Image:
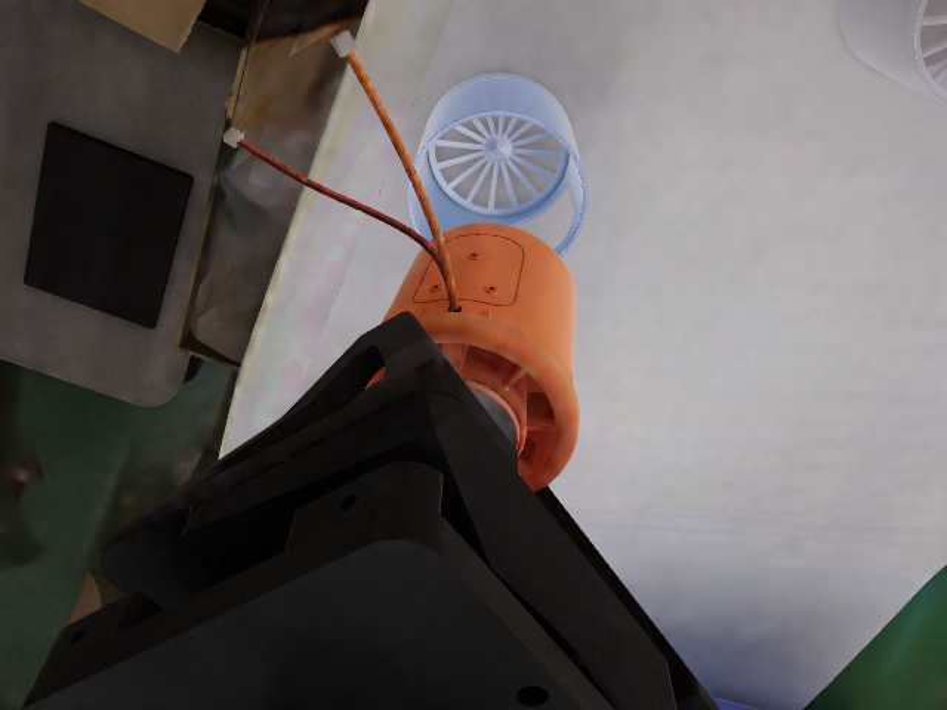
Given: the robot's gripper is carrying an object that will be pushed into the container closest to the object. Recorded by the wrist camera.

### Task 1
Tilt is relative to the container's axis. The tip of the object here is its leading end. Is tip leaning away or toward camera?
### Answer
toward

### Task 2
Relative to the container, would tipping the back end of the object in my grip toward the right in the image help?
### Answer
Yes

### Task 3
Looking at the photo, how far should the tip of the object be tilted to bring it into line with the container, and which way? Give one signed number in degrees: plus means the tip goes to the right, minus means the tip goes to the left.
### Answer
-7°

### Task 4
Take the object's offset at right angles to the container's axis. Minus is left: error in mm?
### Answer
-1 mm

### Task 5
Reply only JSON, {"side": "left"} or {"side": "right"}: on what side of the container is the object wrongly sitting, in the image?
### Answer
{"side": "left"}

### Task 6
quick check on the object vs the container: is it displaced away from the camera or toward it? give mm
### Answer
away from the camera, 18 mm

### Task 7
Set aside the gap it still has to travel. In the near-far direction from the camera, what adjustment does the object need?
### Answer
Move it nearer the camera.
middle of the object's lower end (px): (490, 297)
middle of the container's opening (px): (497, 201)
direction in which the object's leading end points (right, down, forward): [0.16, -0.59, 0.79]
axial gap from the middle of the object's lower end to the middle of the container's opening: 31 mm
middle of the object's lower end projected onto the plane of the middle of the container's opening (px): (491, 253)
